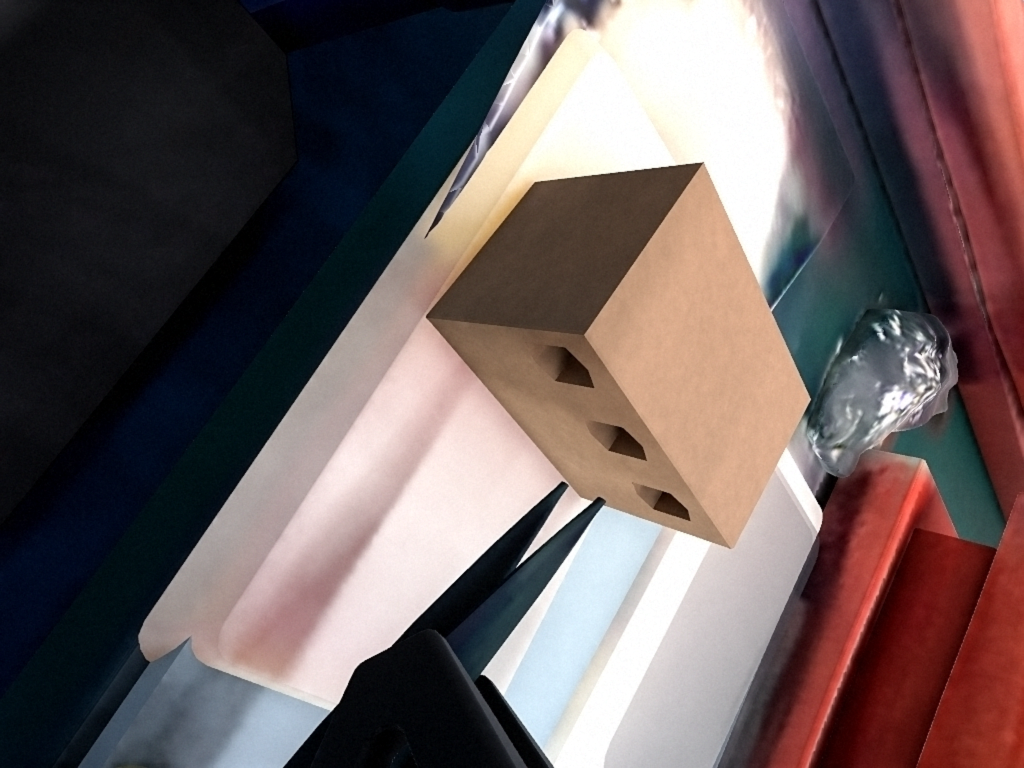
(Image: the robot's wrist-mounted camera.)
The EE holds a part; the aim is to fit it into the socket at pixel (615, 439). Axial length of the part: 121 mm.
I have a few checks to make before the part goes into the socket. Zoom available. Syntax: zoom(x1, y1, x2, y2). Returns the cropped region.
zoom(340, 300, 800, 760)
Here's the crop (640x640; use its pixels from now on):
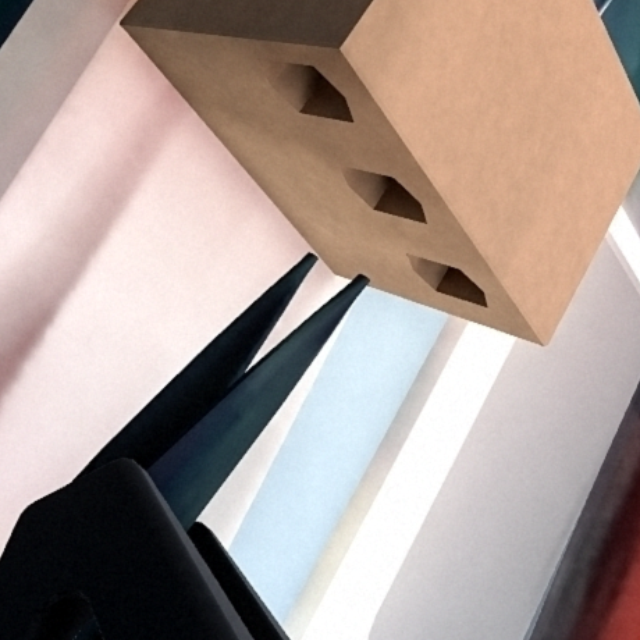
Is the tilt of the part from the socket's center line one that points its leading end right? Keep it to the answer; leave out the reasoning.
Yes
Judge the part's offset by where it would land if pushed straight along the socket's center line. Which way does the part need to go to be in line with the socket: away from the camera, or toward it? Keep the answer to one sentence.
It needs to go away from the camera.
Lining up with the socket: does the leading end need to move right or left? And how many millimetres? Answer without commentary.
0 mm
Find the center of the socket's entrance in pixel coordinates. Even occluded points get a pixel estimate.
[383, 194]
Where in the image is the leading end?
[339, 264]
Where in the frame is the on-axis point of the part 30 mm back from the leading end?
[178, 450]
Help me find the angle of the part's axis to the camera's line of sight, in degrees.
74.0°
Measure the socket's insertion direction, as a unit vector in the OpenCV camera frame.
[0.55, -0.76, 0.35]
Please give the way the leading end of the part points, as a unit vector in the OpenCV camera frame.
[0.66, -0.68, 0.32]
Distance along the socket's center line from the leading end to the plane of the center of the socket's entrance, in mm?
15 mm
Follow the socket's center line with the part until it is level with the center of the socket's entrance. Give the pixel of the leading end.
[396, 173]
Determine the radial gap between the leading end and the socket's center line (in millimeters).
9 mm
